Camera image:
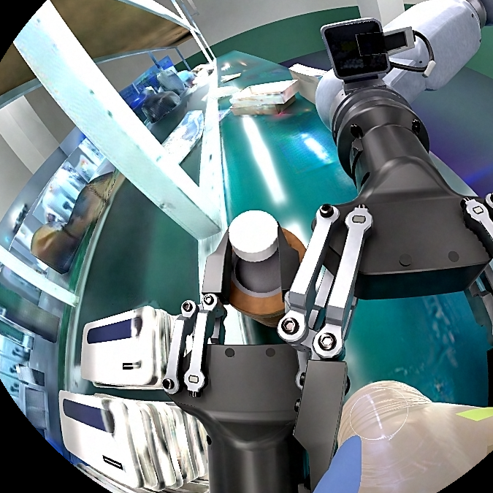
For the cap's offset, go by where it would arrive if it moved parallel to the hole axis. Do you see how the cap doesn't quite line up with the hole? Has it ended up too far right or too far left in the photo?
It's ended up too far left.
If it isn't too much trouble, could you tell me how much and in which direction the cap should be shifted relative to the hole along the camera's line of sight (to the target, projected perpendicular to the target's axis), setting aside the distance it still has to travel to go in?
19.4 mm toward the camera
